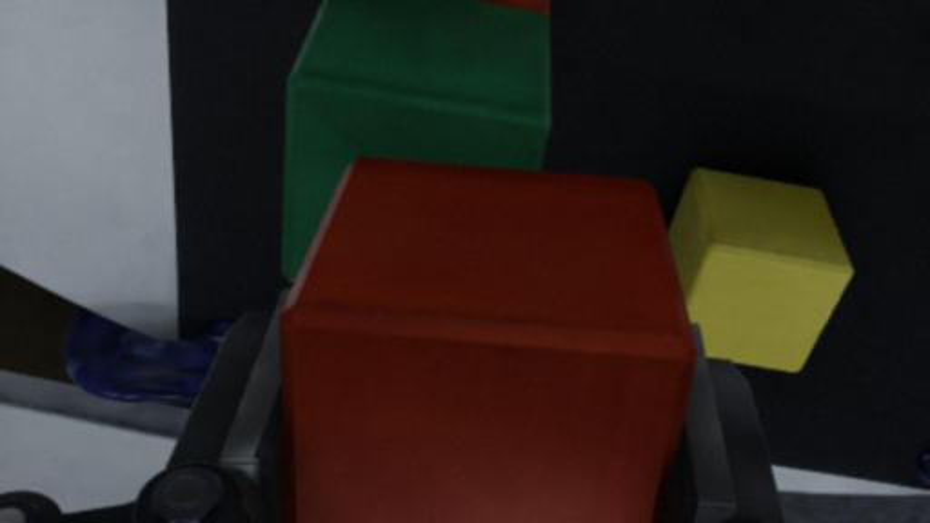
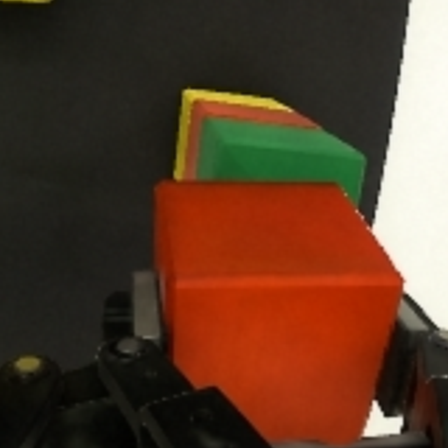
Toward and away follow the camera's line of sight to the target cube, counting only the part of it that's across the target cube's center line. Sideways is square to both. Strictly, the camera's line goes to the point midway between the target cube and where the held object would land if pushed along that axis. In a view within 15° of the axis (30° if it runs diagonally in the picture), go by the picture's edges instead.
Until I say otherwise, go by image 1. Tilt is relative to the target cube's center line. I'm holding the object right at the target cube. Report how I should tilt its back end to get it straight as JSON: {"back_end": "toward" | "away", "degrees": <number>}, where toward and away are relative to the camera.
{"back_end": "away", "degrees": 9}
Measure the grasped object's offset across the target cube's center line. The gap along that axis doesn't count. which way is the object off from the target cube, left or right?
right
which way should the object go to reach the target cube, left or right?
left
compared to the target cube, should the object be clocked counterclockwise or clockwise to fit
clockwise
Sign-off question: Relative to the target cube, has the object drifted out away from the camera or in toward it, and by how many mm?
In toward the camera, 4 mm
